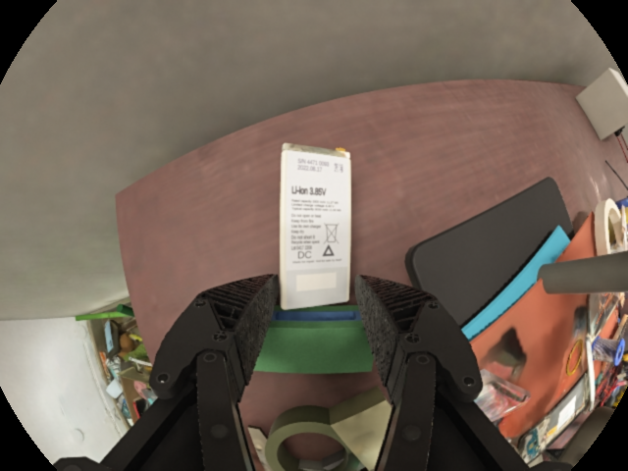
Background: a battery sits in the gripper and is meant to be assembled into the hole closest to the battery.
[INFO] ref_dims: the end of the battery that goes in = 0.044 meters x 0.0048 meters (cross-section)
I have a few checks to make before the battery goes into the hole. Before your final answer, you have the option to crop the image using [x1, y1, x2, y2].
[210, 80, 520, 390]
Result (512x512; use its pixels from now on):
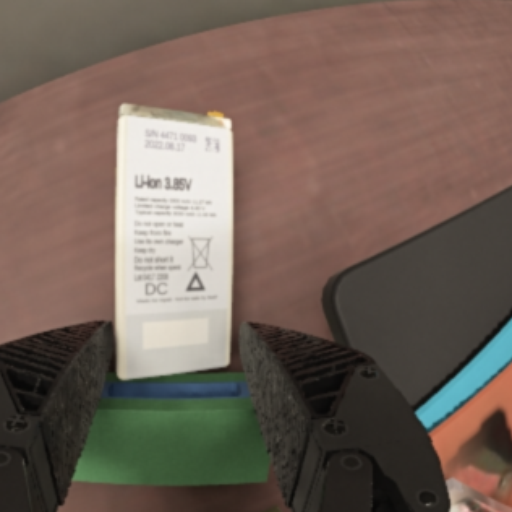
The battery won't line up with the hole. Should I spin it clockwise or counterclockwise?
Spin it 24° clockwise.
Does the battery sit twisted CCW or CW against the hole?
It sits twisted 24° CCW.
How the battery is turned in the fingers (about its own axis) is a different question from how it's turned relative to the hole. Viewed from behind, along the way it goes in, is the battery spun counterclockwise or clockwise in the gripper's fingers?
counterclockwise
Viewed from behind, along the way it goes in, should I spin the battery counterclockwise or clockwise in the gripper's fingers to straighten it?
clockwise
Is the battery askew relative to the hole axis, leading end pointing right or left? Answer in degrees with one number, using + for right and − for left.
-1
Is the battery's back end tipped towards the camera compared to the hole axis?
no
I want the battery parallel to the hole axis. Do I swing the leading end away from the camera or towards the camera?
away
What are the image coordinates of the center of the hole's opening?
(174, 390)
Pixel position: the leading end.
(175, 373)
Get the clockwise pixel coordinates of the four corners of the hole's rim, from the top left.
(110, 382), (239, 382), (242, 396), (106, 396)
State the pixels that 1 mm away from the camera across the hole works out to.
1.4
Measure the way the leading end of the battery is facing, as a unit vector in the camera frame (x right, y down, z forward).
[-0.01, 1.00, 0.04]
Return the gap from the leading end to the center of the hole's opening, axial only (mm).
8 mm
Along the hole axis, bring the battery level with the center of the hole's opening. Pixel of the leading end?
(175, 391)
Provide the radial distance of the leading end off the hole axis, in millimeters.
1 mm
